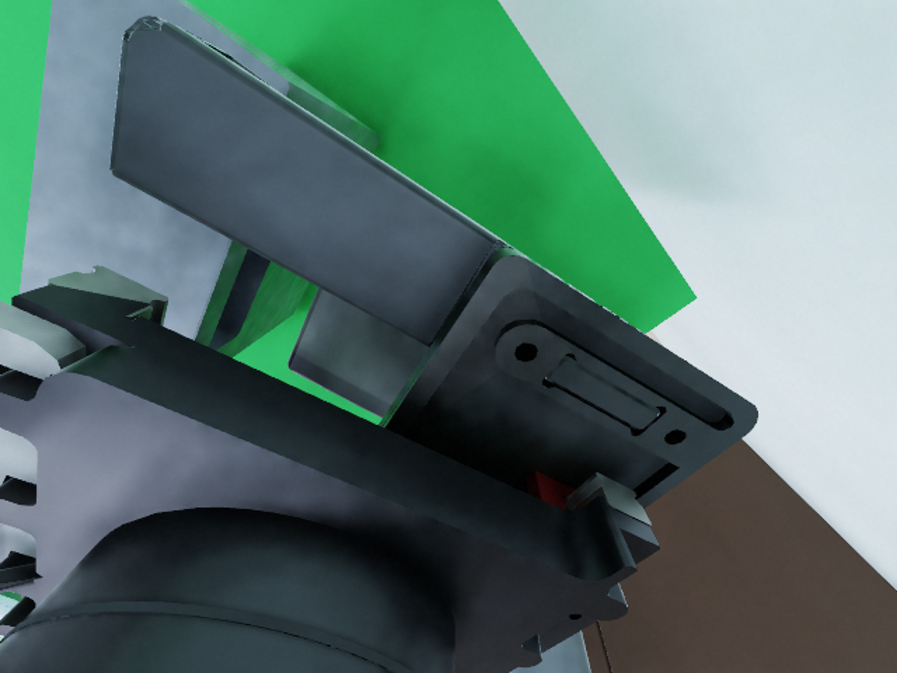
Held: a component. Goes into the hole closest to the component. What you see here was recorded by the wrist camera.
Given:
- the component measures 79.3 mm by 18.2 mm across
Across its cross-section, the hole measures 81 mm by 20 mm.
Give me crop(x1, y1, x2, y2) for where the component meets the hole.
crop(150, 30, 530, 410)
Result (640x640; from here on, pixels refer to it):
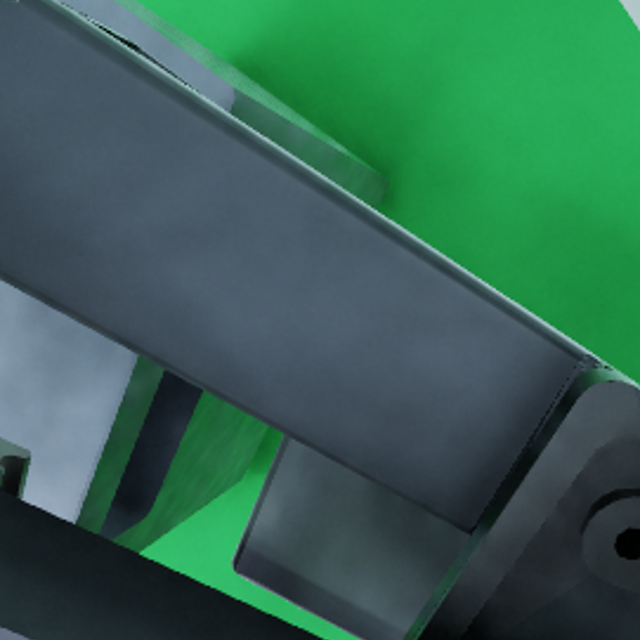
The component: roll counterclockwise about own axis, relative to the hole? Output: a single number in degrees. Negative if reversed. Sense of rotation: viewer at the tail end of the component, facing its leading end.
4.8
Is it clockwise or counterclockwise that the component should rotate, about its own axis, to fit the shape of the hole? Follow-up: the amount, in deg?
4.8° clockwise
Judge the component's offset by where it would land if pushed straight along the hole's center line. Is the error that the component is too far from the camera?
Yes
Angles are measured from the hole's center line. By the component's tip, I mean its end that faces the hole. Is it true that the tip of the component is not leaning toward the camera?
Yes
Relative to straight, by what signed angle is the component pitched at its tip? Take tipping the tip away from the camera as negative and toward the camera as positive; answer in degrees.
-2.3°
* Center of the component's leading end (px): (288, 442)
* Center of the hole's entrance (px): (180, 393)
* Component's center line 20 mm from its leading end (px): (359, 483)
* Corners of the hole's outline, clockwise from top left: (228, 208), (278, 218), (148, 516), (91, 552)
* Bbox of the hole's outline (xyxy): [91, 208, 278, 552]
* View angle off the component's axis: 76.8°
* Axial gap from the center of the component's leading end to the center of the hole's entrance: 20.5 mm
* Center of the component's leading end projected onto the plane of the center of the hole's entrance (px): (212, 396)
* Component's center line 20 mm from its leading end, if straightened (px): (358, 485)
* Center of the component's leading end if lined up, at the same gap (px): (267, 446)
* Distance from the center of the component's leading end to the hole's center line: 16.8 mm
